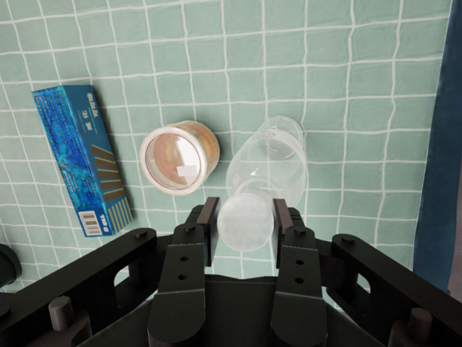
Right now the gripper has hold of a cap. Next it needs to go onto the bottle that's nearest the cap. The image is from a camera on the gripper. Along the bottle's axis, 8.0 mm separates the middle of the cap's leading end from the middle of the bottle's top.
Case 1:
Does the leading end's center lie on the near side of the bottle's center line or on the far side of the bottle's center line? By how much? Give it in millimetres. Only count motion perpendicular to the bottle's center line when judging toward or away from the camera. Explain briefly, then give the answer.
Leading end at (245,219), bottle at (255,210)
Gap along the axis ≈ 8.0 mm
Pushed straight on, it lands at (248,213)
Its miss has a component of 5.3 px to the far side
Scale that way ≈ 1.51 px/mm
Offset = 5.3 / 1.51 = 3.5 mm
=> 3.5 mm to the far side
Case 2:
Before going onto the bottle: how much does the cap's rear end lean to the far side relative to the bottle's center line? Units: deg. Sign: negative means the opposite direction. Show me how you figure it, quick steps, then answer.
Leading end at (245,219)
10 mm back along its center line: (245,222)
If it were straight, that would be at (242,228)
The difference has a component of 5.6 px to the near side
At about 1.63 px/mm, that's 5.6 / 1.63 = 3.4 mm
Its rear end leans asin(3.4 / 10) = 20° that way, so its leading end points to the far side
=> -20
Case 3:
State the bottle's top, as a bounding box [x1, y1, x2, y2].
[233, 189, 277, 229]
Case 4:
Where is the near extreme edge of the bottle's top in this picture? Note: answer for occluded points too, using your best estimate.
(262,190)
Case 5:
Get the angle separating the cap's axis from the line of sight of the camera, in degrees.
10
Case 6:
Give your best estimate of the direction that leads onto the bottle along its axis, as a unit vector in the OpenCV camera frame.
[0.18, -0.33, 0.93]
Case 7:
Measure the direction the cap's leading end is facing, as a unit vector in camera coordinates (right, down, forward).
[0.00, -0.03, 1.00]
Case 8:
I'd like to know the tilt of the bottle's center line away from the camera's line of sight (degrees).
27
